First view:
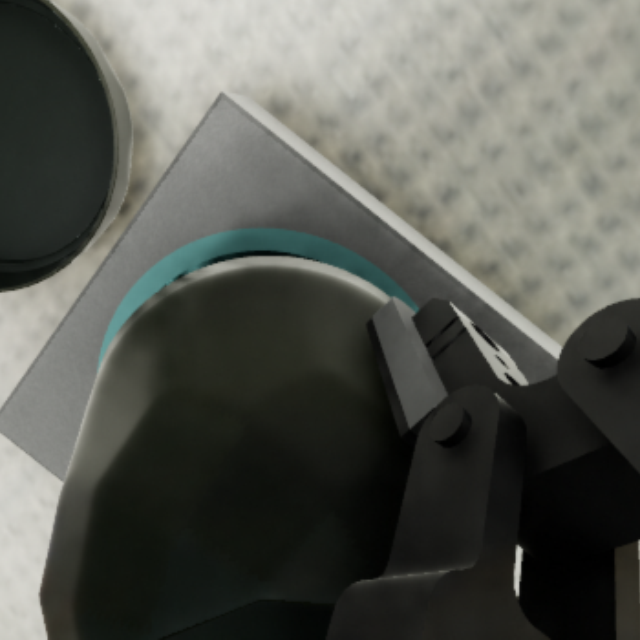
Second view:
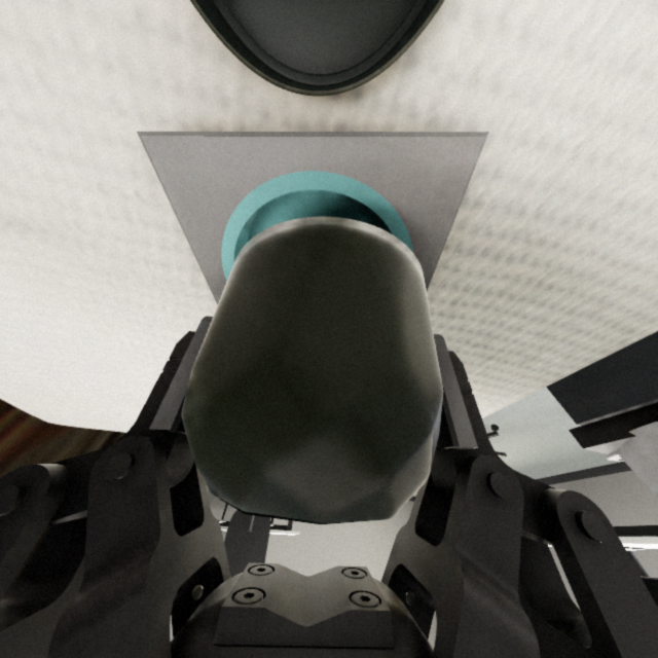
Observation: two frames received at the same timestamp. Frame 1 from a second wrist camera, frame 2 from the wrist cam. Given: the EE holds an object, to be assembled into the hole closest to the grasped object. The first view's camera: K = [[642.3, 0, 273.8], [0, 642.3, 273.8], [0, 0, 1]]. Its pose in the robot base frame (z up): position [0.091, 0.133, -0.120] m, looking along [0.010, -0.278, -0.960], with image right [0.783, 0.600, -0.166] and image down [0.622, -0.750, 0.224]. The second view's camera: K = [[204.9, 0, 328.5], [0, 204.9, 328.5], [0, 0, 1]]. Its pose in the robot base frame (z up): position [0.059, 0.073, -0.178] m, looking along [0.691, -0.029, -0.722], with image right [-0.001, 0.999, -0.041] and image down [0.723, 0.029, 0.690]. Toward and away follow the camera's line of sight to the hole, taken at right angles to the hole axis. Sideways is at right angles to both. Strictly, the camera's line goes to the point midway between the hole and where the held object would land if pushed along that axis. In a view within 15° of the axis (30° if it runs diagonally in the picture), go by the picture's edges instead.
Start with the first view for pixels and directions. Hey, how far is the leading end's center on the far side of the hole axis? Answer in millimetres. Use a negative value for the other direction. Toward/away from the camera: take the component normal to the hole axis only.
-5.3
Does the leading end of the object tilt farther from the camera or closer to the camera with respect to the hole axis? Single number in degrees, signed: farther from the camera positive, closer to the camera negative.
-6.3
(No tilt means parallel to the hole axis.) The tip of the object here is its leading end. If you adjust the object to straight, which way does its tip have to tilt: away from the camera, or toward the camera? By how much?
Away from the camera, 6.3 degrees
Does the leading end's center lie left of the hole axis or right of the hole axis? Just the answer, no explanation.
Right
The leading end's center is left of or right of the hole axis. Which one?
Right
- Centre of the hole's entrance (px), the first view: (267, 407)
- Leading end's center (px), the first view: (269, 416)
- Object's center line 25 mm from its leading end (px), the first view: (273, 498)
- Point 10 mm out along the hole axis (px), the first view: (260, 426)
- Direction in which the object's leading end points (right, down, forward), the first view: [-0.04, -0.41, 0.91]
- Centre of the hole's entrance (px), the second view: (317, 285)
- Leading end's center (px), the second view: (327, 302)
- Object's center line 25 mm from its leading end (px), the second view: (322, 356)
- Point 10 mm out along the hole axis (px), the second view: (315, 297)
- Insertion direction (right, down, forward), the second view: [0.04, -0.69, 0.72]
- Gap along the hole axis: 13.9 mm
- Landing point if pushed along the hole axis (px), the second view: (328, 284)
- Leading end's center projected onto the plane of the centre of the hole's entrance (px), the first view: (279, 390)
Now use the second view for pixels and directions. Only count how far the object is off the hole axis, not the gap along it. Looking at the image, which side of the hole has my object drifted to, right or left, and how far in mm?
Right, 5.3 mm
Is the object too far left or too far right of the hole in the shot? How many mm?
Right, 5.3 mm
